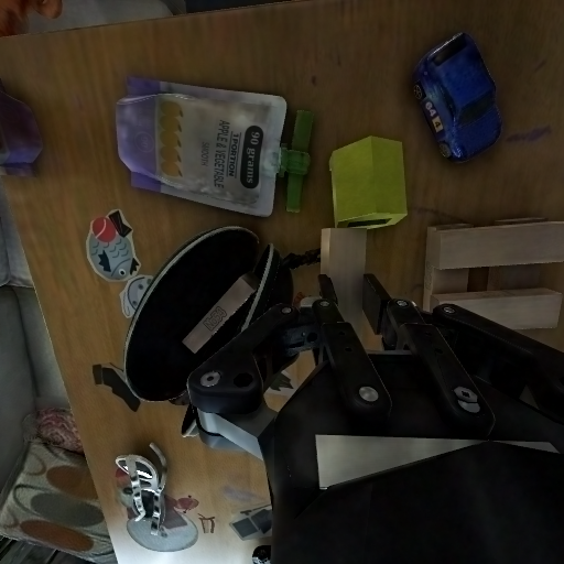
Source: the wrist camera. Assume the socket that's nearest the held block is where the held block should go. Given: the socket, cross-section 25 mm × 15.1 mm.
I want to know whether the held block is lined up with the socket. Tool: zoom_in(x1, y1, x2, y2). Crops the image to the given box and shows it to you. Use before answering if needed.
zoom_in(270, 200, 440, 370)
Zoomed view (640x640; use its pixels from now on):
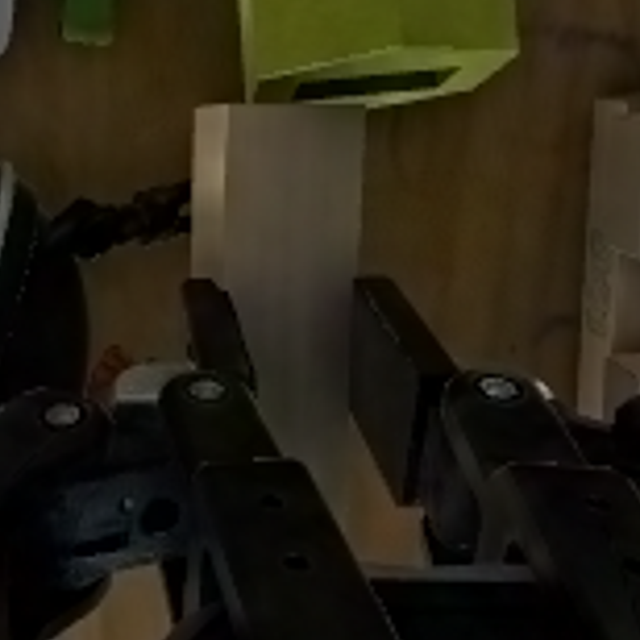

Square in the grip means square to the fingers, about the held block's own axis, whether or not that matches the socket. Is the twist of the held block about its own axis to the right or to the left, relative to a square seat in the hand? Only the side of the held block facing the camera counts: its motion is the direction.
Right

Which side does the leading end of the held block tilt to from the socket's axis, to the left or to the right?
Right

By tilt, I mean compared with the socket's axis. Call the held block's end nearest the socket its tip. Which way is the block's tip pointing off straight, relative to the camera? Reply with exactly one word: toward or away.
toward

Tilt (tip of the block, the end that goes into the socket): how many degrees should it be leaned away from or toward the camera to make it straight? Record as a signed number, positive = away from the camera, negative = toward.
8.7°

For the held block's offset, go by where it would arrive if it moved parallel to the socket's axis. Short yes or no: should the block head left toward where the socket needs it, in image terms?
No

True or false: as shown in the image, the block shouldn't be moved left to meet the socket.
True

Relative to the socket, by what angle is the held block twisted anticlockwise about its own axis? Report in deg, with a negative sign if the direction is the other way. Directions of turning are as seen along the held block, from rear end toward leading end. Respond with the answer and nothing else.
-20.0

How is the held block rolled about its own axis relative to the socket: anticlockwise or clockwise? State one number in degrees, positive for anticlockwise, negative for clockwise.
-20.0

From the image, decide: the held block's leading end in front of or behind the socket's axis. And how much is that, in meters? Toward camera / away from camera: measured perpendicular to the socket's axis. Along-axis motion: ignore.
Unclear from this view: somewhere between 0.0100 m in front and 0.0030 m behind. I'd look again from closer, or from another side.

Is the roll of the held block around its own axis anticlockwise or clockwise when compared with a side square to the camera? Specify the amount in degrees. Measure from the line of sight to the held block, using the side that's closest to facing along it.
Clockwise, 25.7 degrees

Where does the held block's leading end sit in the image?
(277, 105)

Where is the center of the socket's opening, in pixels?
(370, 85)

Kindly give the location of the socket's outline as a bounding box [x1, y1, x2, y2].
[289, 66, 462, 102]

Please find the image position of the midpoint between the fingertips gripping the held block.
(280, 327)

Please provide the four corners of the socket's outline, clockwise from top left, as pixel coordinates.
(300, 82), (462, 66), (436, 88), (289, 102)

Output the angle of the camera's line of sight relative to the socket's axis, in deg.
78.2 degrees

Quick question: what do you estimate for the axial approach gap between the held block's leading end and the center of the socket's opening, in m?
0.0027 m

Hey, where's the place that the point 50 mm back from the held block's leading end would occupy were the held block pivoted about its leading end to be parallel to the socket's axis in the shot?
(298, 406)

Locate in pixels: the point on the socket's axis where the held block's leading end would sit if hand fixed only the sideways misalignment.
(372, 101)

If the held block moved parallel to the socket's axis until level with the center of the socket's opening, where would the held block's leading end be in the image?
(276, 89)
